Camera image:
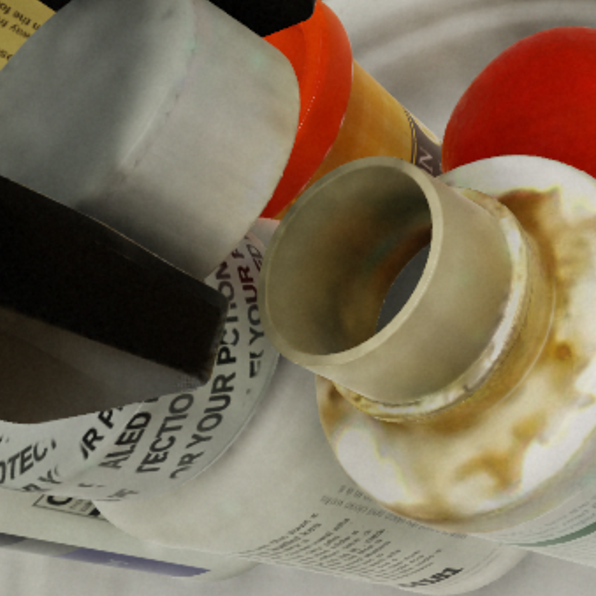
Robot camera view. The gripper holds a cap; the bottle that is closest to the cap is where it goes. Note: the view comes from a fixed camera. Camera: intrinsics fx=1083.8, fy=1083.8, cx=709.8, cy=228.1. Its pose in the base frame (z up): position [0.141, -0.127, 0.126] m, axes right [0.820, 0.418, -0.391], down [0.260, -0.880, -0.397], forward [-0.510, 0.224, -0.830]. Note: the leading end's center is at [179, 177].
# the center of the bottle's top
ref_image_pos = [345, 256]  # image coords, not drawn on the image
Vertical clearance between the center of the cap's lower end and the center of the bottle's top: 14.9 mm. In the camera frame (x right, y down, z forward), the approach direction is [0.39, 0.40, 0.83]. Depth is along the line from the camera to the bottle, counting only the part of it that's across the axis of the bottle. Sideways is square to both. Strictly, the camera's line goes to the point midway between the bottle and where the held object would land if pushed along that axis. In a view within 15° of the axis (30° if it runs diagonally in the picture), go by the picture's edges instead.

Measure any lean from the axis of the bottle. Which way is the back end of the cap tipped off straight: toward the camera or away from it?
The back end is tipped away from the camera.
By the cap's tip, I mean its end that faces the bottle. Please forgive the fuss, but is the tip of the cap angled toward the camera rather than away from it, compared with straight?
Yes
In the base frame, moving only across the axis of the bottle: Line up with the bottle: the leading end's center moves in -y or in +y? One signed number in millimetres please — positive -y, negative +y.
-0.5
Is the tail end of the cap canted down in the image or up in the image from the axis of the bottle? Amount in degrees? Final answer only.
Up, 1 degree
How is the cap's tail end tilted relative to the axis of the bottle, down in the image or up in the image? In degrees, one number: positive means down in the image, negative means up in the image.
-1
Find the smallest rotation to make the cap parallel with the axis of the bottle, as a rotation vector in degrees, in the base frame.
[2, 5, 0]
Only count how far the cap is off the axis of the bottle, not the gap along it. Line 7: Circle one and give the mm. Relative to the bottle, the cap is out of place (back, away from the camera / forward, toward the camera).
Back, away from the camera, 5.8 mm
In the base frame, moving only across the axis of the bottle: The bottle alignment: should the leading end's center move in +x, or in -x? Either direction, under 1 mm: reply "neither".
+x
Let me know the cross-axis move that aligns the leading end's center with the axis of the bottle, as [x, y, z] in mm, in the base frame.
[5.8, 0.5, 0.0]
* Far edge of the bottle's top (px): [278, 219]
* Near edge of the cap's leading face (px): [260, 222]
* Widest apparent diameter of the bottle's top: 234 px
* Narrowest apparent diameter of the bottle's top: 158 px
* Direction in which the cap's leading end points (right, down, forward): [0.44, 0.45, 0.78]
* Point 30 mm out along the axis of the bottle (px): [60, 96]
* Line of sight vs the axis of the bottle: 48 degrees
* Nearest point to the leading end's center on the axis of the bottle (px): [224, 188]
